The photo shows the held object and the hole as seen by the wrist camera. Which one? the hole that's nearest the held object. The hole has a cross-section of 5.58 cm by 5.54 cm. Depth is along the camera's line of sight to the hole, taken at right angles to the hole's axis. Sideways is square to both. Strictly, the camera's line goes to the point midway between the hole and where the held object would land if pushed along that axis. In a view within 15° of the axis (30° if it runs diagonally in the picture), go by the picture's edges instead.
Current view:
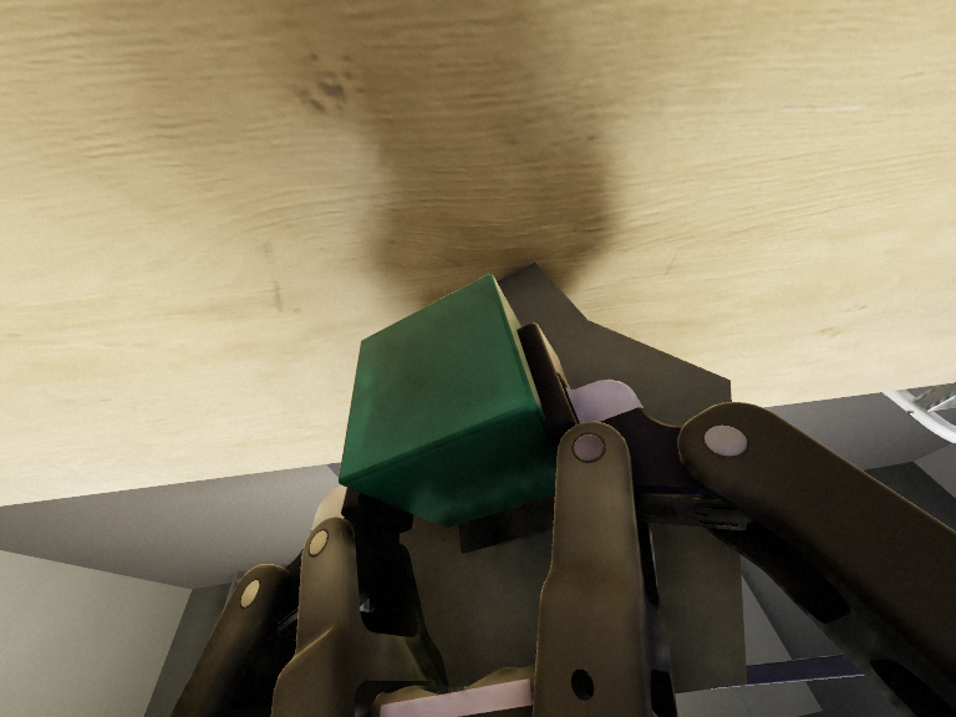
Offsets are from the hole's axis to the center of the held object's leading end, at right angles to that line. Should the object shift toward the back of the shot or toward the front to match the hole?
Toward the front
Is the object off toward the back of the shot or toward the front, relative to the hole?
Toward the back
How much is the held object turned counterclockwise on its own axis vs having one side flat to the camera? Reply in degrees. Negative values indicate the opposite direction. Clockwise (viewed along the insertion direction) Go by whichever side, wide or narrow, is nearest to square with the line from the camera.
-29.3
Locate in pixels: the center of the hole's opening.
(516,455)
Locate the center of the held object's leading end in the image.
(499,439)
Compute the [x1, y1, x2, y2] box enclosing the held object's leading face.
[438, 363, 590, 530]
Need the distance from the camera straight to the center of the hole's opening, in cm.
12.9 cm
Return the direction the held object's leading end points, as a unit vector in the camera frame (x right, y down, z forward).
[0.45, 0.57, 0.69]
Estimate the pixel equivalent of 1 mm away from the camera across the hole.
2.4
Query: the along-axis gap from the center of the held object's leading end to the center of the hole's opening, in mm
9.2 mm
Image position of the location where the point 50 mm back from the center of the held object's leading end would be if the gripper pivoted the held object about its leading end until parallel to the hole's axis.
(424,365)
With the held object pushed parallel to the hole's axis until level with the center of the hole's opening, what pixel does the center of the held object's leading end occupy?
(508,448)
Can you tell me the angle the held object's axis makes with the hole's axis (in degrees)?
0.5°
